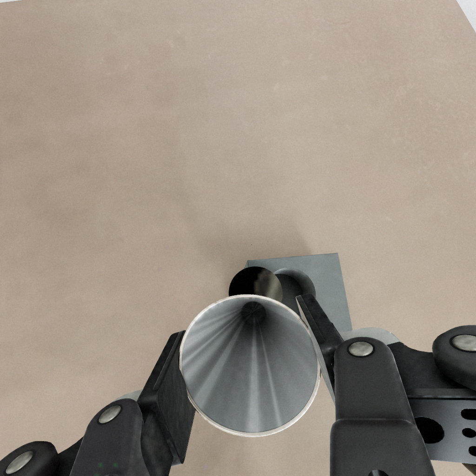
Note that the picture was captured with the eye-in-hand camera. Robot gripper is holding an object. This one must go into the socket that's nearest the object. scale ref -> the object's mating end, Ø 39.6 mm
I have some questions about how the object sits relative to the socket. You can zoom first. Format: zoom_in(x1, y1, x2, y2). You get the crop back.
zoom_in(150, 150, 400, 400)
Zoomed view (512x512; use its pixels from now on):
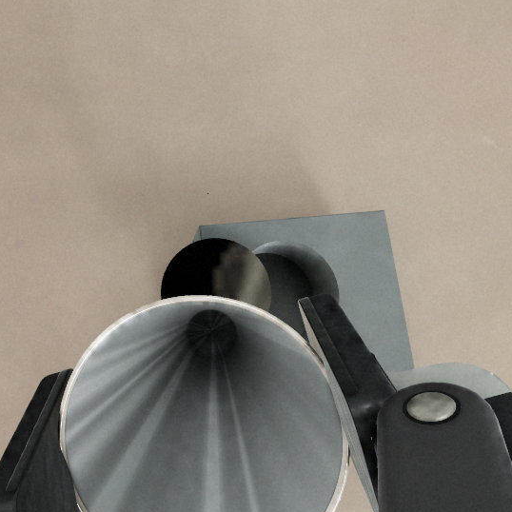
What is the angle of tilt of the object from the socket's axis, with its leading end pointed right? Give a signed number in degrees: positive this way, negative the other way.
7
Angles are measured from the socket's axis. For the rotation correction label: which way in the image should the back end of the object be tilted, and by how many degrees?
Right, 7°
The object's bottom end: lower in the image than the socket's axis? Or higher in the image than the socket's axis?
Lower
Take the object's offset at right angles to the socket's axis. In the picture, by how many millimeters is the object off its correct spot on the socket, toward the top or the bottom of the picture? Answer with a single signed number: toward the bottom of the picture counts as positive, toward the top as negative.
+1 mm
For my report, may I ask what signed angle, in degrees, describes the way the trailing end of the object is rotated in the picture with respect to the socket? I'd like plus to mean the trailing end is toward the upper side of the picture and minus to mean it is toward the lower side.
-15°
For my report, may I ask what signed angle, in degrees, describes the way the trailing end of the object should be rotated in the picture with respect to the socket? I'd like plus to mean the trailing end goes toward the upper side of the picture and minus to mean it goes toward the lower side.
+15°
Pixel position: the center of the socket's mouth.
(286,293)
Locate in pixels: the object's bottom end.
(215,292)
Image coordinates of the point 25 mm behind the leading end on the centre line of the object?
(214,308)
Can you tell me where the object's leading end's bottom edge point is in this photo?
(216,347)
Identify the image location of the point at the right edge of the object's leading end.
(271,294)
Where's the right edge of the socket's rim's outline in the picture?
(339,293)
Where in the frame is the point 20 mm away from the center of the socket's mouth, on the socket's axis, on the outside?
(299,289)
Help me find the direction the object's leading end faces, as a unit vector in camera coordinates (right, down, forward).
[0.08, -0.01, 1.00]
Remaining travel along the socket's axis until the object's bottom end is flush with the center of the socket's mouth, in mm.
Unclear when looking along the axis: about 2 to 26 mm. A look from the side would settle it.
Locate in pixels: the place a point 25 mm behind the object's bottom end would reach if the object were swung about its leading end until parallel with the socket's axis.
(223,287)
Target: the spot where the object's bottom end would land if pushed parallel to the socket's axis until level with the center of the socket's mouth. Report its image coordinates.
(211,295)
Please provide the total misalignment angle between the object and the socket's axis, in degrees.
17
